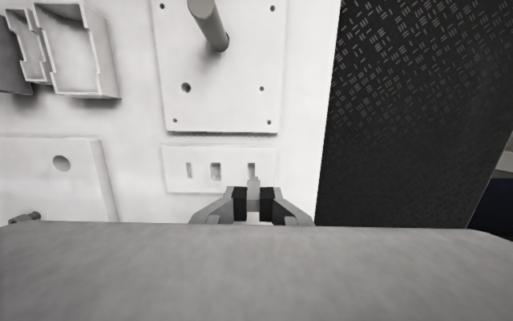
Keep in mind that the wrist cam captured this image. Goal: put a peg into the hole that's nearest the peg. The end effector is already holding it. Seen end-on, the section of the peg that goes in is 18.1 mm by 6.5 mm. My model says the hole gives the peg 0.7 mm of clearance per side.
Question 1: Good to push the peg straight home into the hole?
Not yet. Swing the peg's tail end 5 degrees to the near side, pivoting on its leading end. Shift the peg 0.4 cm left. Then push it straight in.
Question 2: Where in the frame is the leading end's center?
x=254, y=186
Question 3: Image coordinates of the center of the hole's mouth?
x=251, y=172
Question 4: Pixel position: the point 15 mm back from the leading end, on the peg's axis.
x=253, y=196
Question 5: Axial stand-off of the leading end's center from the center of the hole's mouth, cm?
Unclear at this size: probably 2.4 to 4.1 cm. A closer look would help.
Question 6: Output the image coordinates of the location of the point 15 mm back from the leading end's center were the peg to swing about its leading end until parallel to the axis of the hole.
x=253, y=195
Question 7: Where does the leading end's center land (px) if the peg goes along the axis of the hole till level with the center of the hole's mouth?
x=254, y=172
